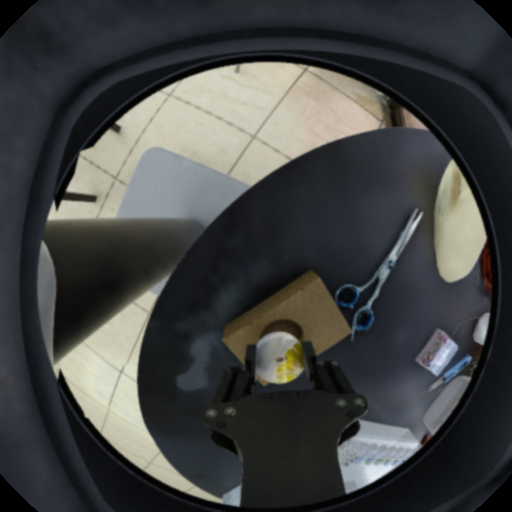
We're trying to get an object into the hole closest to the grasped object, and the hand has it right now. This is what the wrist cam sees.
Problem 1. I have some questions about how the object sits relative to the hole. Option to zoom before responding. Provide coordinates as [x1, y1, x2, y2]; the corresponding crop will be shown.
[210, 290, 310, 390]
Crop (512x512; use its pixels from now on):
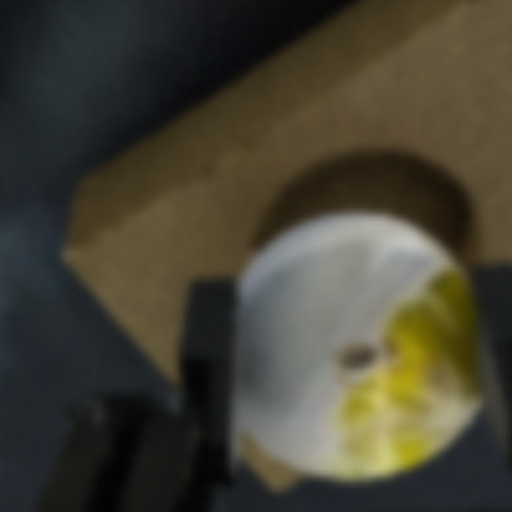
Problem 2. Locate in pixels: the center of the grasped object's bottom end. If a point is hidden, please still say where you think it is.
[351, 328]
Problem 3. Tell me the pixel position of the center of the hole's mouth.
[369, 252]
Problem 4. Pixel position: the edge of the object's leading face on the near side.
[323, 214]
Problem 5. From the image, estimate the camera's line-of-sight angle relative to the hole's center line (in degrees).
31
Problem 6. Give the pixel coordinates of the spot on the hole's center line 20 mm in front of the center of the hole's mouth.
[384, 310]
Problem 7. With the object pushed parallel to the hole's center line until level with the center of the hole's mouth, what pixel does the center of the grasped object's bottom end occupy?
[339, 270]
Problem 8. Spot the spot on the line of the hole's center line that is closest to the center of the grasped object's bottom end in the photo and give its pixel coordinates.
[384, 309]
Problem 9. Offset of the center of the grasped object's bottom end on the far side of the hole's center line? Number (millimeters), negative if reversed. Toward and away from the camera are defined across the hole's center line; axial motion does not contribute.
2
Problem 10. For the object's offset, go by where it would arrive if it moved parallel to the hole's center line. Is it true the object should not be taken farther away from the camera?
Yes
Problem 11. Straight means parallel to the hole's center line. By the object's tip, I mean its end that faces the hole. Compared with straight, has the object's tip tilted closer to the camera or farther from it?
Farther from the camera.
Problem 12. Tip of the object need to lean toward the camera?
Yes
